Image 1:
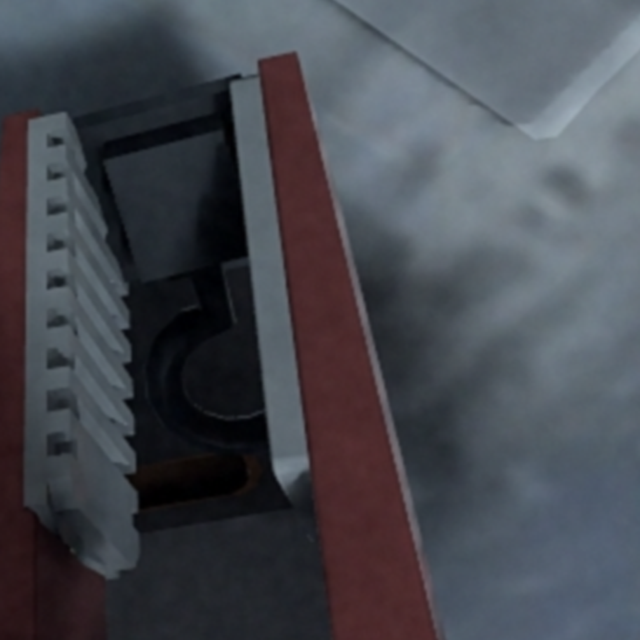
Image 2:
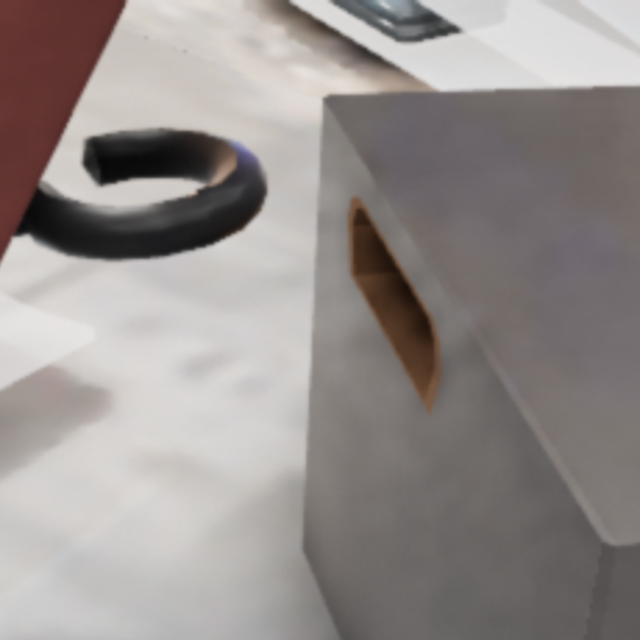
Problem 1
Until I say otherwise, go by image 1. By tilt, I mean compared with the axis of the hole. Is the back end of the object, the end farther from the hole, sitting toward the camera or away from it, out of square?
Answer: Away from it
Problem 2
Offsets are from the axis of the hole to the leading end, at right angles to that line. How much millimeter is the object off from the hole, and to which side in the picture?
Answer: 12 mm to the right
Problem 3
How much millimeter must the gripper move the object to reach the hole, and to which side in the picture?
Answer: 12 mm to the left
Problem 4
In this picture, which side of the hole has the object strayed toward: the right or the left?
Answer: It has strayed toward the right.
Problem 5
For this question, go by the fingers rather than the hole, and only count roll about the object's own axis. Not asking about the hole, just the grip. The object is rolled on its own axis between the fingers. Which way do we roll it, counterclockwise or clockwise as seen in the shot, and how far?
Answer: Clockwise, 7°
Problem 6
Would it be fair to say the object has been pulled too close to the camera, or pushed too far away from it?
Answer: pulled
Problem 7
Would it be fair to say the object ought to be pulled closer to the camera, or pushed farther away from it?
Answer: pushed
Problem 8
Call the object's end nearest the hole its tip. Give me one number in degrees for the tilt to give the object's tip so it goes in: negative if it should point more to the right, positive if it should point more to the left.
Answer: -2°
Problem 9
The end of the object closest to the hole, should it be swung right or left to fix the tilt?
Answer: It should be swung right.
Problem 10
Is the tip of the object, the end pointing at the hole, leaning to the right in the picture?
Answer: No
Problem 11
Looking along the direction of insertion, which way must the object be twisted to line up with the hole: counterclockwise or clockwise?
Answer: clockwise
